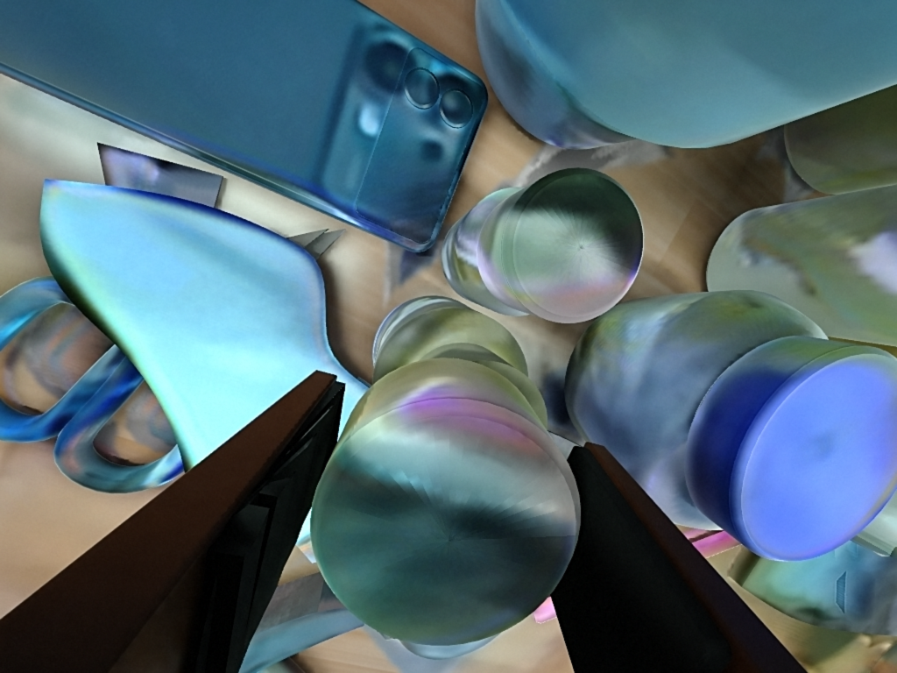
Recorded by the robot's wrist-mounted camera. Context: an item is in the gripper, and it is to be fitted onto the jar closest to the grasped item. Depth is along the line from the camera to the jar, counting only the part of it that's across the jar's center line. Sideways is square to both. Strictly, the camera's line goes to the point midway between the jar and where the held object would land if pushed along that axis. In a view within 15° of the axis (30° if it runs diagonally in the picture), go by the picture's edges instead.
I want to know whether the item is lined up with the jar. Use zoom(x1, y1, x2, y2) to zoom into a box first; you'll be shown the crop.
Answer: zoom(280, 270, 660, 650)
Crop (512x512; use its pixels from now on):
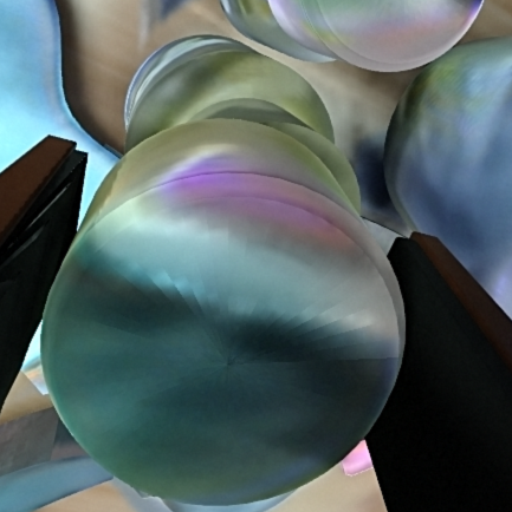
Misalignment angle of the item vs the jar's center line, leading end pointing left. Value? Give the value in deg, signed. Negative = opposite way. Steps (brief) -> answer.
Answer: Leading end at x=219, y=254
20 mm back along its center line: x=224, y=346
If it were straight, that would be at x=247, y=342
The difference has a component of 22.2 px left
At about 8.03 px/mm, that's 22.2 / 8.03 = 2.8 mm
Its rear end leans asin(2.8 / 20) = 8° that way, so its leading end points right
So: -8
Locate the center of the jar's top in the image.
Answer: x=269, y=216
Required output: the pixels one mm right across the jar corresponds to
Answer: 5.2
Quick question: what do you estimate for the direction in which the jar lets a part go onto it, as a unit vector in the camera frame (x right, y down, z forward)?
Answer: [-0.19, -0.19, 0.96]
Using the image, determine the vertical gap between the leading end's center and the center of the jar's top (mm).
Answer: 7.3 mm
